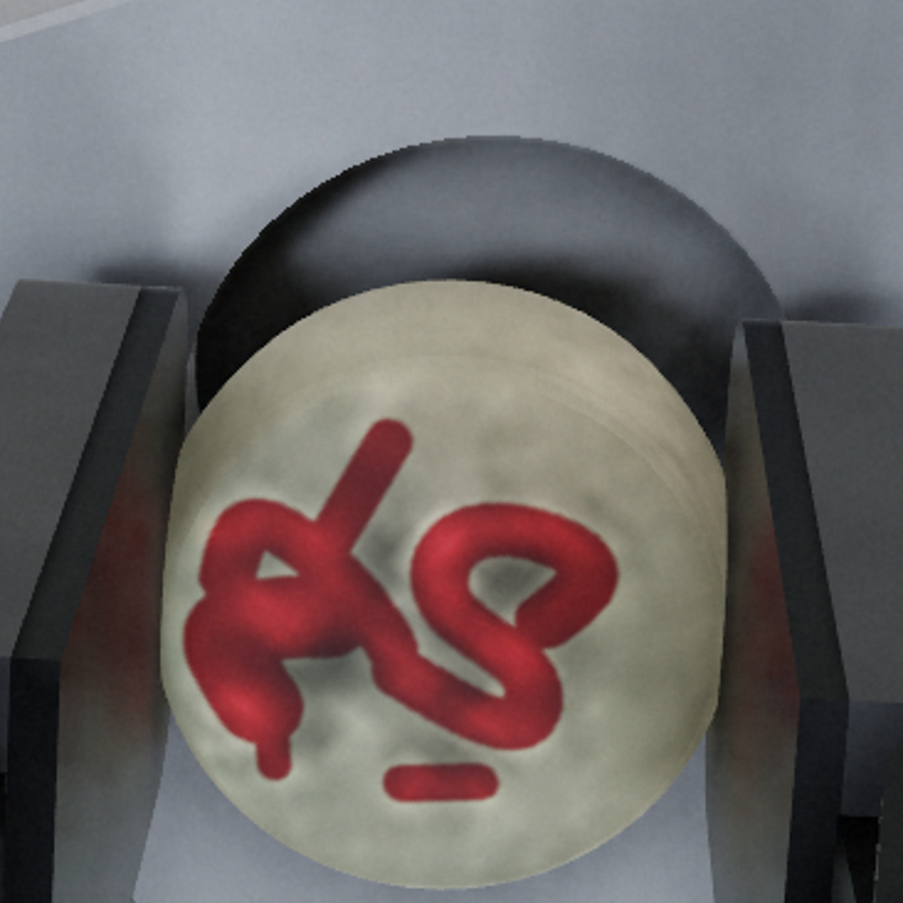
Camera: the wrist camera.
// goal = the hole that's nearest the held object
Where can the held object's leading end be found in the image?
(450, 525)
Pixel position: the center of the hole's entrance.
(495, 433)
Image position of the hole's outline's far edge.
(477, 719)
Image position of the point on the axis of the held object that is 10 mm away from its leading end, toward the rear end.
(443, 630)
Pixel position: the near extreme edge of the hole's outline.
(514, 136)
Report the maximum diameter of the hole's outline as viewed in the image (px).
629 px
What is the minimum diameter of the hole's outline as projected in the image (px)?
581 px
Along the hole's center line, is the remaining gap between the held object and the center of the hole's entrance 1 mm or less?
yes
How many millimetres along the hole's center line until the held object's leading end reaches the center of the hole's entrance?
0 mm
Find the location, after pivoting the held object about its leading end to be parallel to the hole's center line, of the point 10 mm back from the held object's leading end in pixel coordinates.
(442, 633)
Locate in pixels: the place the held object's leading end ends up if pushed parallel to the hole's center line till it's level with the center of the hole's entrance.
(450, 523)
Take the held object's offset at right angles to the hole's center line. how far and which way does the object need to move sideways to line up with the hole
2 mm right
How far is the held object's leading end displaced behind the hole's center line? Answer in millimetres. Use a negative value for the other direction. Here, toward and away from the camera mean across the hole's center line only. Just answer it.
4
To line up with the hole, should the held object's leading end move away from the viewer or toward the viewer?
toward
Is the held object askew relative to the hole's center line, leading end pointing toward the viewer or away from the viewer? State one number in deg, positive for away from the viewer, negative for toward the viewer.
1
